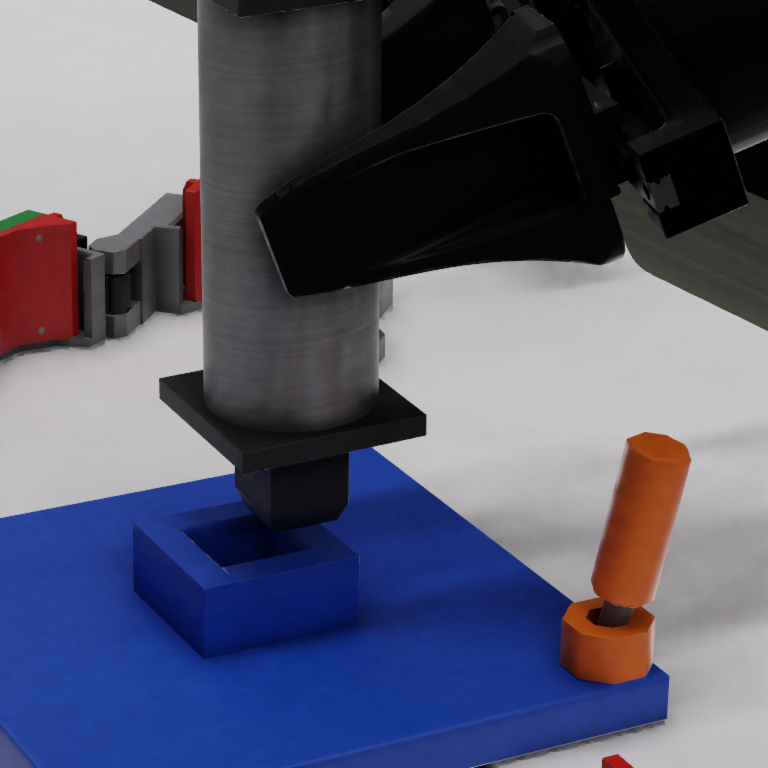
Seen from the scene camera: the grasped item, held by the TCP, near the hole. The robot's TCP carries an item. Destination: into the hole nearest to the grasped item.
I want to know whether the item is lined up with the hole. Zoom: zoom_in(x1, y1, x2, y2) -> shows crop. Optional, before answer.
zoom_in(150, 180, 530, 560)
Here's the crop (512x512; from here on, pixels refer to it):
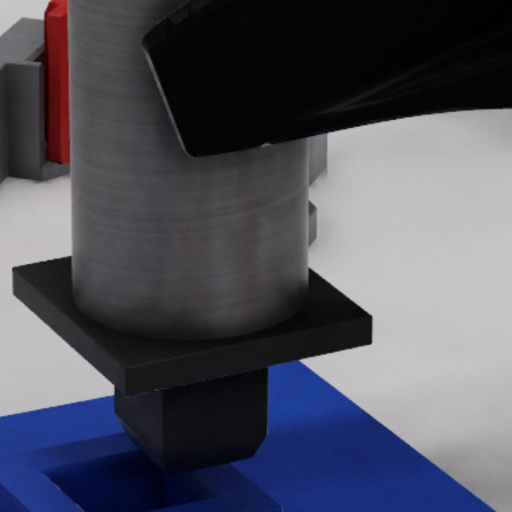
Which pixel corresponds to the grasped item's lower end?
(191, 449)
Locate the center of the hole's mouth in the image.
(128, 483)
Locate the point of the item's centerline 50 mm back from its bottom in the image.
(189, 182)
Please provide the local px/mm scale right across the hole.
5.8
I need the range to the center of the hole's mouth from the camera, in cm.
71.0 cm
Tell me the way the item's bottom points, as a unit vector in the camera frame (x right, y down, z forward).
[-0.01, 0.92, 0.40]
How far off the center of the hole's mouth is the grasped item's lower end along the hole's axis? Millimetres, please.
7.6 mm
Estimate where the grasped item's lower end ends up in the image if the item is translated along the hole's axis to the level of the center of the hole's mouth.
(190, 489)
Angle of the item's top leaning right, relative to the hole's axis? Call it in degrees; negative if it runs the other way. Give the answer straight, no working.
-1
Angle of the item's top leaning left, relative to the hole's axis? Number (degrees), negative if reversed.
1
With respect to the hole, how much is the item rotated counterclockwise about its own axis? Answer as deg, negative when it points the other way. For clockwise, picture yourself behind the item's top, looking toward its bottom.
-1
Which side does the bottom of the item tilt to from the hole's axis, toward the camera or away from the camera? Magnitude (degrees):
away, 2°
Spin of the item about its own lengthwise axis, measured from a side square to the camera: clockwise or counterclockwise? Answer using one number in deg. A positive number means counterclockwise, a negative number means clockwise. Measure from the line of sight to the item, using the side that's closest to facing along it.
26
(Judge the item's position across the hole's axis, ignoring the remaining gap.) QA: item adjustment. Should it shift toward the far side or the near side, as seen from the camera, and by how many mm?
Far side, 2.4 mm
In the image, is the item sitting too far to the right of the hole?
Yes
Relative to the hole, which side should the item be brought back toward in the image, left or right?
Left
